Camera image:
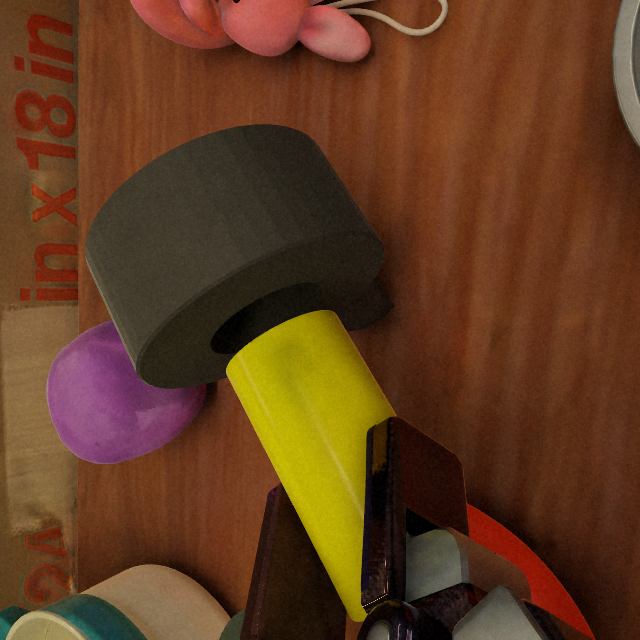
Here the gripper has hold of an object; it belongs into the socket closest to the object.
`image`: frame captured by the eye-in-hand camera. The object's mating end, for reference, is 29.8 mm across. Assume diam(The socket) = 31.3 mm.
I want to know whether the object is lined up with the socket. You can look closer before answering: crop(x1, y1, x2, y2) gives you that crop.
crop(50, 150, 420, 520)
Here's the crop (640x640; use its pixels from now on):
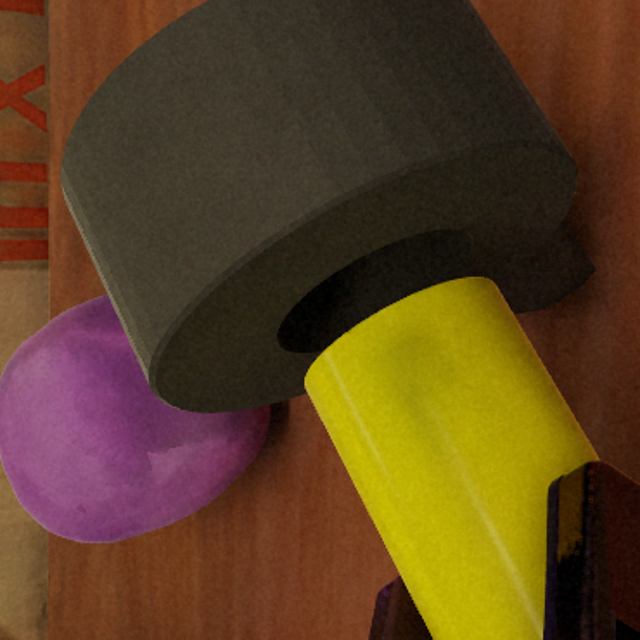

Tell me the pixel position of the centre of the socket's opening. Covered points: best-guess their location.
(378, 293)

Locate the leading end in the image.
(401, 335)

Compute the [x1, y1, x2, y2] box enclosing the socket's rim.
[277, 229, 474, 352]

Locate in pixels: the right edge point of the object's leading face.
(495, 284)

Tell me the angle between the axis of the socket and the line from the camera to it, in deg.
70.8

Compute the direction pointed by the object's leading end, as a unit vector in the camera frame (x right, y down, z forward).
[-0.48, -0.83, 0.28]

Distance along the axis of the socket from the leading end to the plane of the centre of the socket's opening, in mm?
8 mm

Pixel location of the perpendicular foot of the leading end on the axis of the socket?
(403, 338)

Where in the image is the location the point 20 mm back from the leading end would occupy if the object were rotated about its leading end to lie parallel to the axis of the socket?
(471, 462)

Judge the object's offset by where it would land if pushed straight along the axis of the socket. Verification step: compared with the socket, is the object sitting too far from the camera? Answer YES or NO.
NO

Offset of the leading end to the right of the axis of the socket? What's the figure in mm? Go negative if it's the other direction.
0

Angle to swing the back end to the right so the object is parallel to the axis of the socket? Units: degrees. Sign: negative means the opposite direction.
+0.2

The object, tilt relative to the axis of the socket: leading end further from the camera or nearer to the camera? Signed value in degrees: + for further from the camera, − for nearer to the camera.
-0.2
